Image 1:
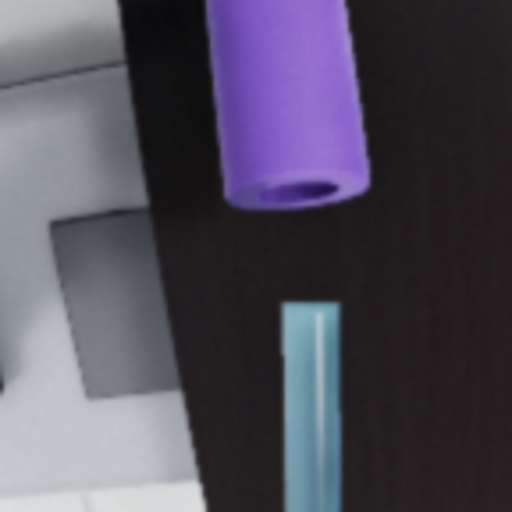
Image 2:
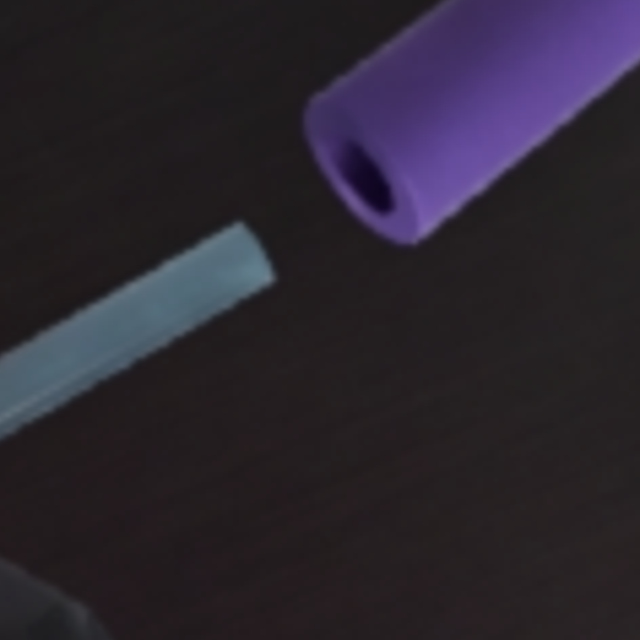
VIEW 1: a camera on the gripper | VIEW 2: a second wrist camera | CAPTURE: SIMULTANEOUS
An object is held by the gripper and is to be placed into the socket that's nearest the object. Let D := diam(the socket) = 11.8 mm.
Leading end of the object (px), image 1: (311, 303)
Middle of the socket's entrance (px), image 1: (298, 192)
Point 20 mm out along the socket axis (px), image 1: (314, 334)
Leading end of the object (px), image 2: (253, 252)
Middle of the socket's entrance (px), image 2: (360, 173)
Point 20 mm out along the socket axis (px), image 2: (226, 276)
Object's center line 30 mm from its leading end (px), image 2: (21, 385)
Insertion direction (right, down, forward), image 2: [0.79, -0.58, 0.20]
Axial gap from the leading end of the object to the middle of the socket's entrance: 15.7 mm
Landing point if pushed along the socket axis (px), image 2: (357, 172)
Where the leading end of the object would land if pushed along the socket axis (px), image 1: (298, 193)

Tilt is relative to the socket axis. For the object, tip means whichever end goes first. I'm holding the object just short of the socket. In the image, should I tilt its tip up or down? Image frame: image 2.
Up

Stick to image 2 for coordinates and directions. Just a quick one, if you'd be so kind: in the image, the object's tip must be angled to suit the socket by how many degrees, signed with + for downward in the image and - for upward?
-7°

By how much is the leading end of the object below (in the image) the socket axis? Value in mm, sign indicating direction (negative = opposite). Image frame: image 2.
-0.2

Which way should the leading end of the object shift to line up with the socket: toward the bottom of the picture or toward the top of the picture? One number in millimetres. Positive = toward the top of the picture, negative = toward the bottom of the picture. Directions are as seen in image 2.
-0.2

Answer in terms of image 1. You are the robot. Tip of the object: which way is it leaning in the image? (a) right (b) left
a

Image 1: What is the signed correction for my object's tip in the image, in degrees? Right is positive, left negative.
-6°
